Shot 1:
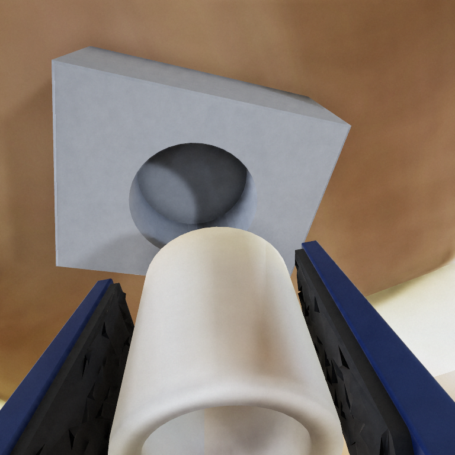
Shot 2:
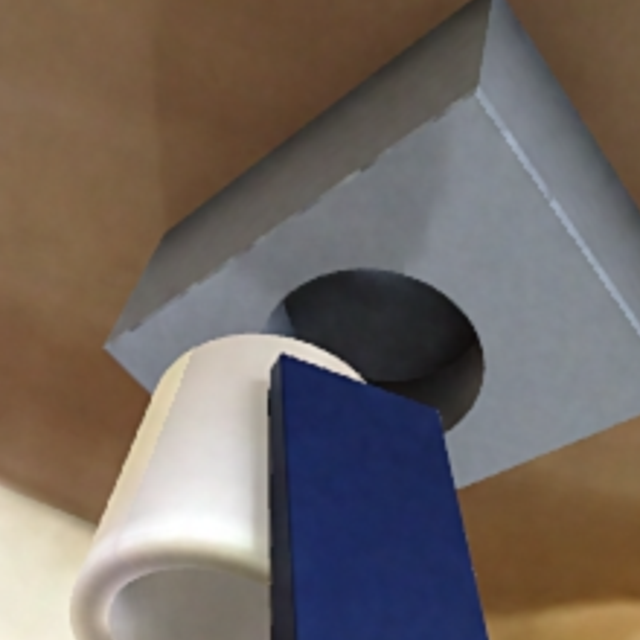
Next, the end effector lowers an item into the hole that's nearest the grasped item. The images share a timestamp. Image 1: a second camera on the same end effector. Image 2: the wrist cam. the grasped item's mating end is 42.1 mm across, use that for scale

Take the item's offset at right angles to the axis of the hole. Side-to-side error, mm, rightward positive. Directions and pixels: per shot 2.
-14.5 mm

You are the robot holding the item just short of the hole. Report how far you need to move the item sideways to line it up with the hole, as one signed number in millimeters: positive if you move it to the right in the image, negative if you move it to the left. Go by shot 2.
+14.5 mm

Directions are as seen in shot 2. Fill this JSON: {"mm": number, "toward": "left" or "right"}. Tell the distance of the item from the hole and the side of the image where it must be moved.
{"mm": 14.5, "toward": "right"}

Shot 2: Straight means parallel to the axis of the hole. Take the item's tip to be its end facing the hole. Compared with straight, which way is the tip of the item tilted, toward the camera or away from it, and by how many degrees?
Away from the camera, 2°

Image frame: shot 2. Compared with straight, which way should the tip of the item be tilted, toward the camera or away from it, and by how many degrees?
Toward the camera, 2°

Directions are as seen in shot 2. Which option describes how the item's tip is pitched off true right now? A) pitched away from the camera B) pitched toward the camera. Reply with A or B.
A

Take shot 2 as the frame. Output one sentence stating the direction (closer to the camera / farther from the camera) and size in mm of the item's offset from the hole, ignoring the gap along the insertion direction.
The item is 1.2 mm closer to the camera.

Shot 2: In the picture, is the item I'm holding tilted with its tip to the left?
Yes
